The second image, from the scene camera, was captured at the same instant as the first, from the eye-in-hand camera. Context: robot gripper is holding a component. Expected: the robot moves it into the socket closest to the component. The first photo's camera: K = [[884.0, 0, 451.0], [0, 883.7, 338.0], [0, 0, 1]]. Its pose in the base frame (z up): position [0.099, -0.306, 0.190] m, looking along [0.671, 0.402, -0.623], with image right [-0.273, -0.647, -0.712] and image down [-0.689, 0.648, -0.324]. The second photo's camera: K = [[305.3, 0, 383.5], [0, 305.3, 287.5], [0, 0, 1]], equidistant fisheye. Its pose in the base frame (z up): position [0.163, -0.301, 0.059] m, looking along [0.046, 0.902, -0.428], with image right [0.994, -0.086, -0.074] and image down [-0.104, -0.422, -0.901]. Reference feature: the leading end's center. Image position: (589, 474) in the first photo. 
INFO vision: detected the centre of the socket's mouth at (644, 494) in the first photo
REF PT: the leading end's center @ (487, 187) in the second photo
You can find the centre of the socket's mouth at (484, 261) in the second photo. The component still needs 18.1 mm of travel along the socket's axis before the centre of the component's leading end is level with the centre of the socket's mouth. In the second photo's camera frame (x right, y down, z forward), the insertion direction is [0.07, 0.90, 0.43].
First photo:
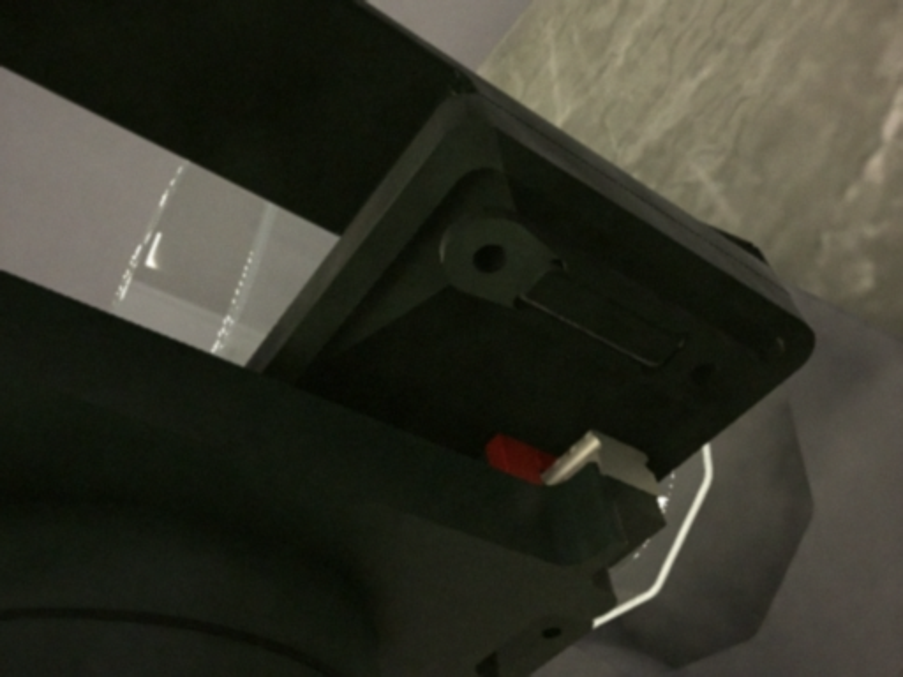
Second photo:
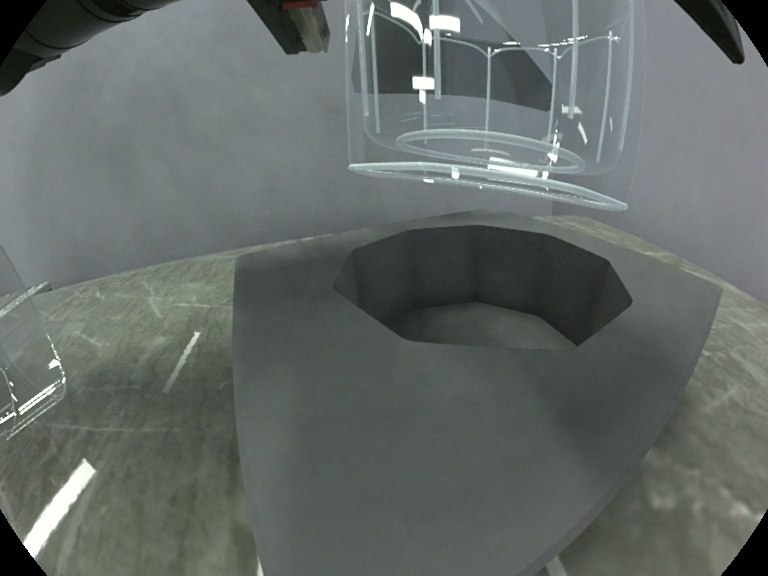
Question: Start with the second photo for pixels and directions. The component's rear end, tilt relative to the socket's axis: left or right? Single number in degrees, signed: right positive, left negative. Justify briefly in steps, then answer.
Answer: Leading end at (487, 187)
30 mm back along its center line: (495, 68)
If it were straight, that would be at (481, 61)
The difference has a component of 13.1 px right
At about 4.29 px/mm, that's 13.1 / 4.29 = 3.1 mm
Its rear end leans asin(3.1 / 30) = 6° that way, so its leading end points left
So: 6

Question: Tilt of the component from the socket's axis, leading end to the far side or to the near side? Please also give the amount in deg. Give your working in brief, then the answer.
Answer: If it were straight, the component would be seen about 83° from end-on
It's seen about 91° from end-on
Its rear end leans 91 - 83 = 8° to the far side, so its leading end points to the near side
So: Near side, 8°

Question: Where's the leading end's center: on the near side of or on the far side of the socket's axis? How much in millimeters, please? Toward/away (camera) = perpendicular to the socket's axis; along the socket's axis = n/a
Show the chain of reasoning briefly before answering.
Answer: The second photo: leading end at (487, 187), socket at (484, 261)
The first photo: leading end at (589, 474), socket at (644, 494)
Let g be the gap along the axis, d the offset away from the second photo's camera, and s the offset to the right in the second photo
s ≈ 0.3 mm
In the second photo it looks 17.2 mm out along the axis: 0.94 g + 0.35 d = 17.2
In the first photo it looks 0.0 mm across the axis (down is positive): 0.48 d - 0.88 s = 0.0
Solving: g = 18.1 mm, d = 0.6 mm
So: Far side, 0.6 mm

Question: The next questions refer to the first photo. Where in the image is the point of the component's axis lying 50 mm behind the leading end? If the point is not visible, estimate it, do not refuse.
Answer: (381, 391)

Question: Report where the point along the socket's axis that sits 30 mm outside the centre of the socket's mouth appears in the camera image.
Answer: (554, 461)

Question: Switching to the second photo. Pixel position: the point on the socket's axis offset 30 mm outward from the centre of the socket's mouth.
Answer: (485, 136)

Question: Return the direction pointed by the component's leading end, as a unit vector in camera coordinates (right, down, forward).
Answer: [-0.07, 0.94, 0.33]

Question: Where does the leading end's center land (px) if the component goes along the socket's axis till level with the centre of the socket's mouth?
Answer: (485, 260)

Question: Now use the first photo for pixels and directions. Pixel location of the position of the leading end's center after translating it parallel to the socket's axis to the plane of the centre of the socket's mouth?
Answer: (641, 494)

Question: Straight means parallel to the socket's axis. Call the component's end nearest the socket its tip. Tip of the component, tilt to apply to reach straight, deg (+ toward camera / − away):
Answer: -10°

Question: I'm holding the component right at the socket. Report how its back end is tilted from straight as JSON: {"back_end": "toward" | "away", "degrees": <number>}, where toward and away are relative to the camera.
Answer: {"back_end": "away", "degrees": 10}
